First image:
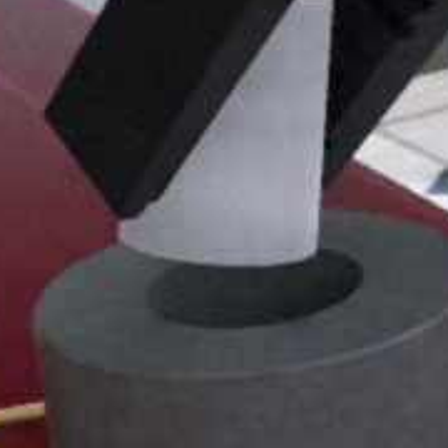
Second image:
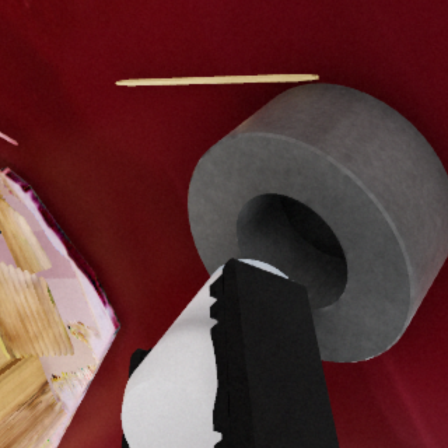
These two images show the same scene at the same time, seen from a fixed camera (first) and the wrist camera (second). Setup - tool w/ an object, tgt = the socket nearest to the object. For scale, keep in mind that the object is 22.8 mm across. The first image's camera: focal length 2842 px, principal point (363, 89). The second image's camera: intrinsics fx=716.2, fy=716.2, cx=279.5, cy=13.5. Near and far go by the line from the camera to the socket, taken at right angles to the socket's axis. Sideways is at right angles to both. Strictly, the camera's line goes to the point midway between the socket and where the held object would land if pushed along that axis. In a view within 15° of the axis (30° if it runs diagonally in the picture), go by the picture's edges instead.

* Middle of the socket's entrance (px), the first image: (253, 285)
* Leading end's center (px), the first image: (217, 241)
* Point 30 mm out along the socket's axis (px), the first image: (226, 38)
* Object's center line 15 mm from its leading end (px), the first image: (227, 110)
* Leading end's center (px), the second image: (256, 313)
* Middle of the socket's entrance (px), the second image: (289, 252)
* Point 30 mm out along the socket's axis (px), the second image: (196, 358)
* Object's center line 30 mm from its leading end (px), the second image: (179, 425)
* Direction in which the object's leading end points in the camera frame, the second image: [0.37, -0.21, 0.91]
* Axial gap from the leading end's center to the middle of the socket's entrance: 9.0 mm
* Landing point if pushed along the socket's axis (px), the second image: (280, 284)
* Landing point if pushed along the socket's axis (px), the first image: (225, 315)
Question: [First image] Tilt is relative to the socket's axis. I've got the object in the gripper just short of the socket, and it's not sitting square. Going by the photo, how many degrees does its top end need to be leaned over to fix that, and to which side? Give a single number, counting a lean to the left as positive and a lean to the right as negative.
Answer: 11°
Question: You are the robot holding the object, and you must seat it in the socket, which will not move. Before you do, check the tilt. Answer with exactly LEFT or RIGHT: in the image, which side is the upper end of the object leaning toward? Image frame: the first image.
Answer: RIGHT
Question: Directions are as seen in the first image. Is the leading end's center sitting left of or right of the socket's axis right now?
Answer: Left
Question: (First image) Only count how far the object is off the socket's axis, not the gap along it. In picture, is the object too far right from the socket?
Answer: No
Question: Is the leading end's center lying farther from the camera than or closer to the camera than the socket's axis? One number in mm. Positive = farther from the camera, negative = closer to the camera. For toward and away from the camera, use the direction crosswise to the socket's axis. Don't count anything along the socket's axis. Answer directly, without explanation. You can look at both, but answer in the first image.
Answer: -8.6
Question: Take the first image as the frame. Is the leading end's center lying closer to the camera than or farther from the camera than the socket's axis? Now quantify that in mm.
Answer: Closer, 8.6 mm
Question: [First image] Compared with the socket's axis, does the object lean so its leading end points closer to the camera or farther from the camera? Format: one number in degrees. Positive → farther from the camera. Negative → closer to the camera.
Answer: -7
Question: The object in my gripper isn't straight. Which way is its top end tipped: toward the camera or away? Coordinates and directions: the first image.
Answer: Away from the camera.
